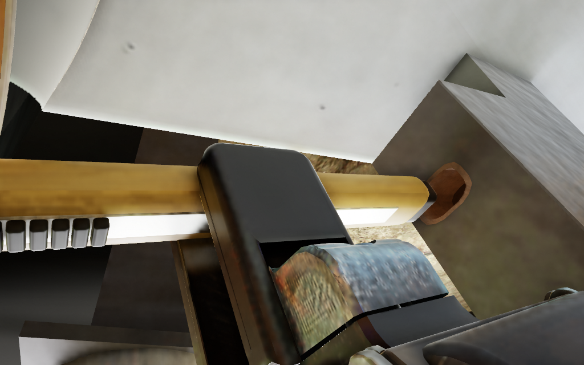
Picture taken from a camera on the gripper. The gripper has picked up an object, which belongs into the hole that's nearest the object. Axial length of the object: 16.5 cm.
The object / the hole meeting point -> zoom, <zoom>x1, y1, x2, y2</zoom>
<zoom>360, 100, 550, 290</zoom>
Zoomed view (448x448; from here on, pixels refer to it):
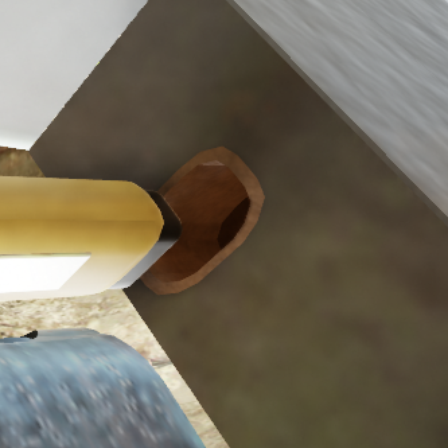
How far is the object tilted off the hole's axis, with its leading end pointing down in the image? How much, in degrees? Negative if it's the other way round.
1
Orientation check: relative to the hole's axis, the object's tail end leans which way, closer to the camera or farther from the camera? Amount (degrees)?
farther, 1°
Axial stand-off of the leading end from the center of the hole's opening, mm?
2.1 mm
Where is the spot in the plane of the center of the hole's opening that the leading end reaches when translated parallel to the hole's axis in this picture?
[155, 239]
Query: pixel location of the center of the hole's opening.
[189, 223]
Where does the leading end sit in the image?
[144, 239]
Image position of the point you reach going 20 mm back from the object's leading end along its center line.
[23, 241]
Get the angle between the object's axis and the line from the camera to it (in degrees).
38°
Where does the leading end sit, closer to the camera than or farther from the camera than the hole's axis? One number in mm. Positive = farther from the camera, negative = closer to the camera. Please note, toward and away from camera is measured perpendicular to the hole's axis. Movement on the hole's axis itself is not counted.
4.6
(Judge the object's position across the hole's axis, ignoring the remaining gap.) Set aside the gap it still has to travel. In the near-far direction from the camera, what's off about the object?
It's too far from the camera.
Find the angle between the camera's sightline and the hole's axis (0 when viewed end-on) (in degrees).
34°
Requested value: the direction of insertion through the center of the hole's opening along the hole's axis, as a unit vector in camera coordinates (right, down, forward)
[0.82, 0.01, 0.57]
